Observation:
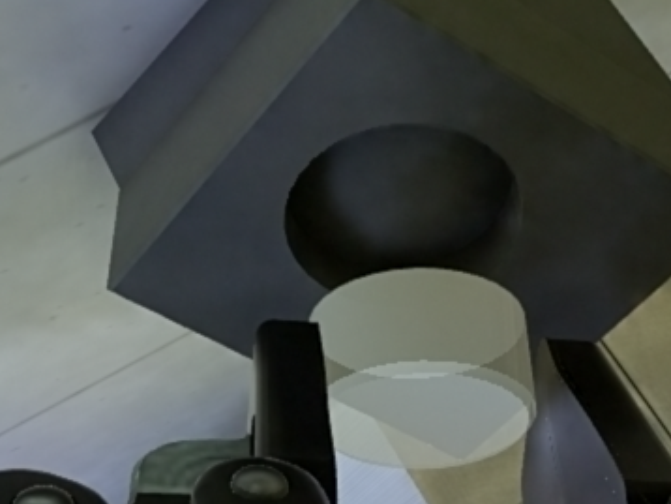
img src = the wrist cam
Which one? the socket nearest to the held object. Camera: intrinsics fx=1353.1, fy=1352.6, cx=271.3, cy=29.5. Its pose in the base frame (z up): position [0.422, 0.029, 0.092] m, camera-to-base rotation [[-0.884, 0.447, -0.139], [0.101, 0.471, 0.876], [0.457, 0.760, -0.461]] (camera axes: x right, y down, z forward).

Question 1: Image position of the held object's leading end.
(416, 326)
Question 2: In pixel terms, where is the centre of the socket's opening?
(403, 219)
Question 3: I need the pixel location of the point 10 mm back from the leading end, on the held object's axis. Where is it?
(421, 400)
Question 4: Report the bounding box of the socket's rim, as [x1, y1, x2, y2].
[283, 123, 522, 306]
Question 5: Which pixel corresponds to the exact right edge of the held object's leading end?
(525, 319)
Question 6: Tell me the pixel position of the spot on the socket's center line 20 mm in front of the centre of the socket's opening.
(419, 335)
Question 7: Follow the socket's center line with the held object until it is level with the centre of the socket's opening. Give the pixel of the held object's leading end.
(410, 284)
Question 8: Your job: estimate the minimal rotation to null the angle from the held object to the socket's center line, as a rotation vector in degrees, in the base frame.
[13, -3, -7]
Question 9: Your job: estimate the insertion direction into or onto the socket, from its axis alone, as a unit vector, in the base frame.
[-0.35, 0.48, -0.80]
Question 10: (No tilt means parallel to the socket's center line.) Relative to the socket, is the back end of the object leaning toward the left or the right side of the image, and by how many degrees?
Toward the left side, 4 degrees
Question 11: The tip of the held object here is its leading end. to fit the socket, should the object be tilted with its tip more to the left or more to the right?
left
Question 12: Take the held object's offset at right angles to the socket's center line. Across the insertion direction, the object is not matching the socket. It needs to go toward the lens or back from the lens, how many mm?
Toward the lens, 11.1 mm.
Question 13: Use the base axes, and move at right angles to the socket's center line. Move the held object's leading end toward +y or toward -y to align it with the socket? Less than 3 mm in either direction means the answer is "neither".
-y
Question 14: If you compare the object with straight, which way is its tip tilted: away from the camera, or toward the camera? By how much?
Toward the camera, 15 degrees
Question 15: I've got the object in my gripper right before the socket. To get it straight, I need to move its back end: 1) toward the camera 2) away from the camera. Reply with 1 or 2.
1
